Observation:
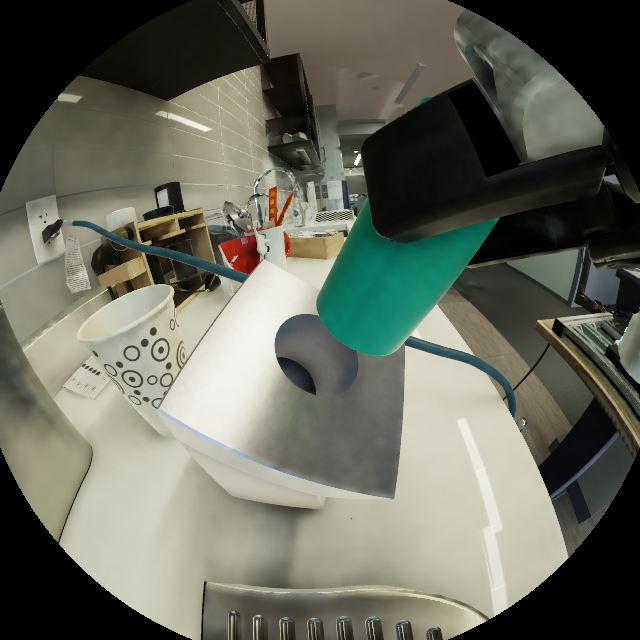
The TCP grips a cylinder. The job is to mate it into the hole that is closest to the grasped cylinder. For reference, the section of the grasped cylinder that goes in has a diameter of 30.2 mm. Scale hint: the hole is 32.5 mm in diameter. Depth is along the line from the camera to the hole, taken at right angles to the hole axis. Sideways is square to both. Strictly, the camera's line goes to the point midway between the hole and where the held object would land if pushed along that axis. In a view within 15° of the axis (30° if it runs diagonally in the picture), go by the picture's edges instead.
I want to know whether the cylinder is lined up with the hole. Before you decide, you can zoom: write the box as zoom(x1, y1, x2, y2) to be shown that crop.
zoom(240, 160, 510, 430)
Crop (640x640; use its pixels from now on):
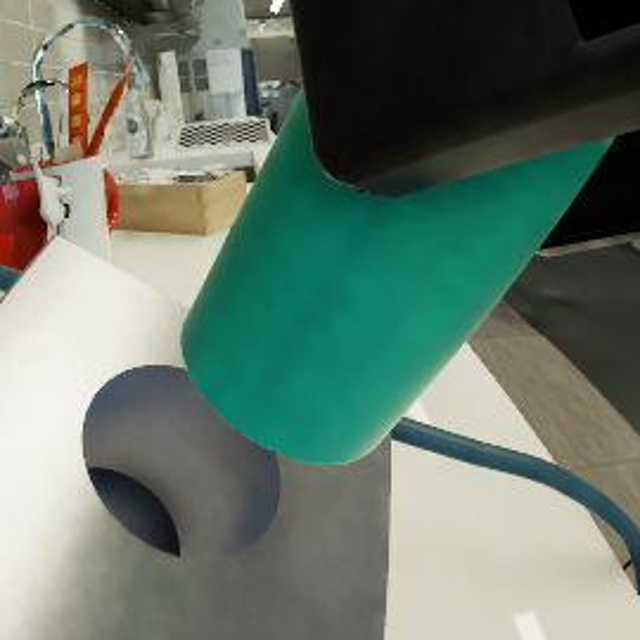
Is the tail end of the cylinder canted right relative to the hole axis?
No
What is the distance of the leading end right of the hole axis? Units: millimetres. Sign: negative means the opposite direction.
+2.0
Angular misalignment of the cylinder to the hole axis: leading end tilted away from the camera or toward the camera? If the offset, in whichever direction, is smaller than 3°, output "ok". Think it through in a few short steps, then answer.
If it were straight, the cylinder would be seen about 53° from end-on
It's seen about 57° from end-on
Its tail end leans 57 - 53 = 4° away from the camera, so its leading end points toward the camera
Answer: Toward
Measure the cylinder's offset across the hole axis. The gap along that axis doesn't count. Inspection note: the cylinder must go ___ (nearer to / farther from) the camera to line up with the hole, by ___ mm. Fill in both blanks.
Nearer to, 5.3 mm
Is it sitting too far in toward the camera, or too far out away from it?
Too far out away from it
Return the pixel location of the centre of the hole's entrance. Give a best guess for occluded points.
(188, 454)
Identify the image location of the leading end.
(285, 374)
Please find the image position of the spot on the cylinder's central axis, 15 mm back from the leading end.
(344, 284)
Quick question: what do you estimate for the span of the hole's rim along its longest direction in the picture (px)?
220
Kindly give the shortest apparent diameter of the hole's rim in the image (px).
171
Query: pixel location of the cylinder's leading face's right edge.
(378, 444)
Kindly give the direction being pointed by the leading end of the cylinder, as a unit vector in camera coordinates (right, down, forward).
[-0.36, 0.69, 0.63]
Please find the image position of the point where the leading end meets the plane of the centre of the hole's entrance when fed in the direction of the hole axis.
(216, 445)
